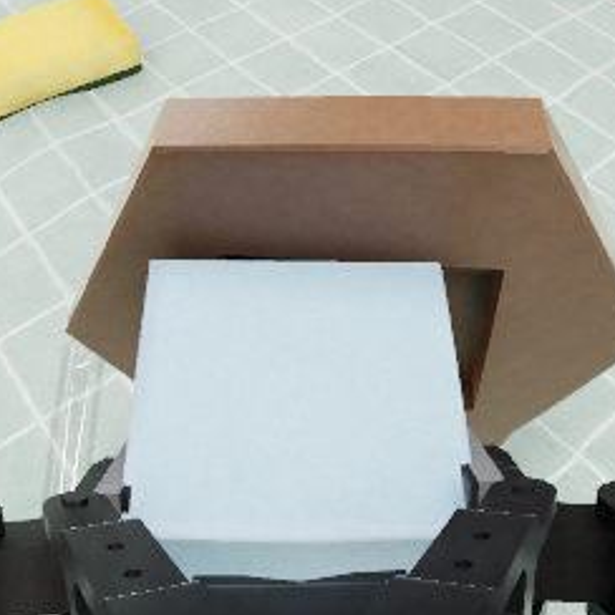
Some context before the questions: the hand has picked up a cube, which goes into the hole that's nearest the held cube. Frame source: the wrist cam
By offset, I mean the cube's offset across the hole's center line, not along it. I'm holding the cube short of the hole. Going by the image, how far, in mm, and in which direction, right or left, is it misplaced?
15.8 mm, left
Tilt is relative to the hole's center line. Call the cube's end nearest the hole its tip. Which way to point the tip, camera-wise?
Toward the camera.
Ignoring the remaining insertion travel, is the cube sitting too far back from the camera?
No.
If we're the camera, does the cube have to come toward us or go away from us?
away from us
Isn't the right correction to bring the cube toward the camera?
No
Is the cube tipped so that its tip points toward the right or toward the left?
Its tip points toward the left.
